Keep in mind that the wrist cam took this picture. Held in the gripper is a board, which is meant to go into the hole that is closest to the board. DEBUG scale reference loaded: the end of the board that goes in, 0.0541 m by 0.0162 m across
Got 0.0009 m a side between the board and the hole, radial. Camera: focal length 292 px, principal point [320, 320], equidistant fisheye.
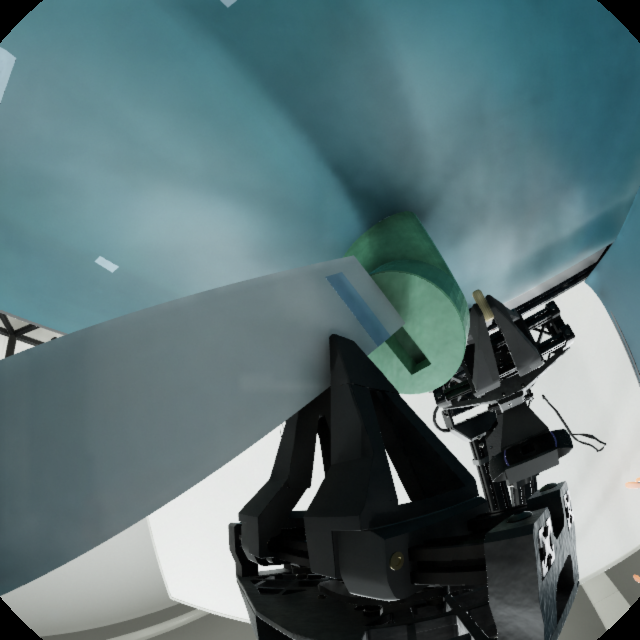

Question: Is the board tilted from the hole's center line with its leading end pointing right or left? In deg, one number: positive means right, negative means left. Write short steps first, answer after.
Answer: Leading end at [371, 295]
50 mm back along its center line: [326, 317]
If it were straight, that would be at [334, 327]
The difference has a component of 8.0 px left
At about 1.81 px/mm, that's 8.0 / 1.81 = 4.4 mm
Its back end leans asin(4.4 / 50) = 5° that way, so its leading end points right
Final answer: 5
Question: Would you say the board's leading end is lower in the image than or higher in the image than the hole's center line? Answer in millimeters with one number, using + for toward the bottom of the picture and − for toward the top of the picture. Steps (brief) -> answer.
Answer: Leading end at [371, 295], hole at [396, 338]
Gap along the axis ≈ 3.4 mm
Pushed straight in, it lands at [373, 294]
Its miss has a component of 37.9 px toward the top of the picture
Scale that way ≈ 1.38 px/mm
Offset = 37.9 / 1.38 = 27.5 mm
Final answer: -27.5
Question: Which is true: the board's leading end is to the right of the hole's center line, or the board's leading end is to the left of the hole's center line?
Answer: Left
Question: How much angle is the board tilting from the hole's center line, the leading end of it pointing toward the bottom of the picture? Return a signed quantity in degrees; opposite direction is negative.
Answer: 5
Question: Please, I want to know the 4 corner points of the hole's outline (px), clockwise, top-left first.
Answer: [361, 313], [380, 298], [431, 364], [411, 375]
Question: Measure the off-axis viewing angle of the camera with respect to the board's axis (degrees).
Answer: 30°
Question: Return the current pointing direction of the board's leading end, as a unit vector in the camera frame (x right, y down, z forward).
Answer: [0.59, -0.28, 0.76]
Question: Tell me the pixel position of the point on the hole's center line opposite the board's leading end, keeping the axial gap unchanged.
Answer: [395, 340]
